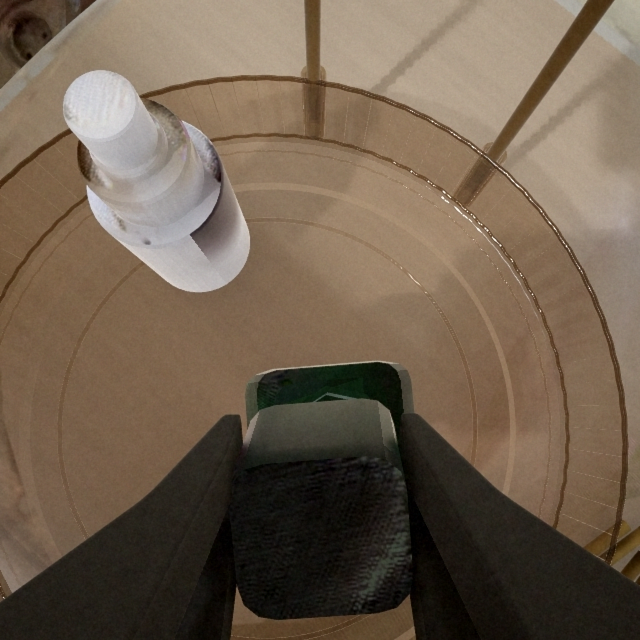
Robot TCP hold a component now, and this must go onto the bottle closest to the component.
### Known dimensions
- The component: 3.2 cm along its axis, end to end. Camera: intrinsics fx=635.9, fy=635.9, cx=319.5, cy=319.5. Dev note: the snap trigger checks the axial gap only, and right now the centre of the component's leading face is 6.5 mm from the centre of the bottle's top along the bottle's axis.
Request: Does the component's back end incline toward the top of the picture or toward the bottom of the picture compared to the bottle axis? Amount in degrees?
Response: Down, 14 degrees
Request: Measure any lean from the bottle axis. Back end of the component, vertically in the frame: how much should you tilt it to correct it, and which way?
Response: 14°, up
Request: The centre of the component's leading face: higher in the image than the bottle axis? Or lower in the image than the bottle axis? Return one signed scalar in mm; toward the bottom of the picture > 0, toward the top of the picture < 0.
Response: +5.7
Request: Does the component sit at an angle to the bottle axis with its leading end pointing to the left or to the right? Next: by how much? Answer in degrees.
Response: Right, 1 degree
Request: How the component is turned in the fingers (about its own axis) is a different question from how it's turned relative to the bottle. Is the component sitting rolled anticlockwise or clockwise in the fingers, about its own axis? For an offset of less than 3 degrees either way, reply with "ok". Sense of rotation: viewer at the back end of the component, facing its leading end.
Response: Anticlockwise
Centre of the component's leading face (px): [324, 469]
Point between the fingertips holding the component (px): [320, 440]
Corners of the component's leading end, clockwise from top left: [245, 407], [391, 396], [401, 530], [258, 540]
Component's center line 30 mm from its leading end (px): [321, 533]
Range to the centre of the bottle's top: 14.2 cm
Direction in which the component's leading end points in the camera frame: [0.02, -0.11, 0.99]
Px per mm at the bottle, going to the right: 4.6
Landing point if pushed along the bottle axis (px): [324, 466]
